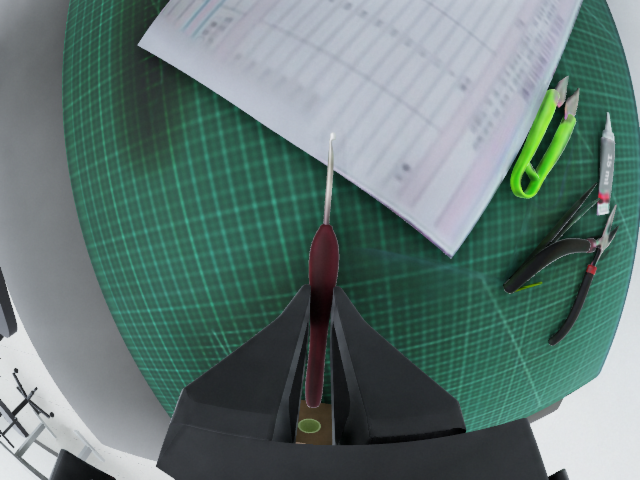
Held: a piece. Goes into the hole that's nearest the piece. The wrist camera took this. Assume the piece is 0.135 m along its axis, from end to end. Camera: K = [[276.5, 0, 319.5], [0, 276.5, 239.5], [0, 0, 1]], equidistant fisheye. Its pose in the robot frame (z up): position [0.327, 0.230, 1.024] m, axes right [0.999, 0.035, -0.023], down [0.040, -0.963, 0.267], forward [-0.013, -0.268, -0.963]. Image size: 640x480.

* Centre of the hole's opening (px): (309, 425)
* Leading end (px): (312, 405)
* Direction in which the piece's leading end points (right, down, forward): [-0.06, 0.96, 0.26]
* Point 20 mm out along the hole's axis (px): (310, 406)
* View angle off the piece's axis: 40 degrees
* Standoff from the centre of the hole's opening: 29.3 mm
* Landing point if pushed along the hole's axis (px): (311, 434)
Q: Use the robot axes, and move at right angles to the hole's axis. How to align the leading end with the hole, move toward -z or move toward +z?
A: -z
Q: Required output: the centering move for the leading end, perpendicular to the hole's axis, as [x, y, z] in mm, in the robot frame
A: [-1.6, 0.0, -6.9]
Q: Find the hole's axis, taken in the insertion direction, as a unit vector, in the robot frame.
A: [-0.01, -1.00, 0.00]
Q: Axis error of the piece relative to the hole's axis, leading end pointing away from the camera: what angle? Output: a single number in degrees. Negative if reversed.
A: 0
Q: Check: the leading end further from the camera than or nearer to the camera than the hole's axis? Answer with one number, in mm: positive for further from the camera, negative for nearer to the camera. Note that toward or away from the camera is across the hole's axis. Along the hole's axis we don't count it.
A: -6.9
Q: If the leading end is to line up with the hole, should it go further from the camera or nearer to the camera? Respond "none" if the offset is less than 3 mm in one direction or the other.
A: Further
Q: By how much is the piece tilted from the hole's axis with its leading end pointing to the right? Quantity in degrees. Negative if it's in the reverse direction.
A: -1
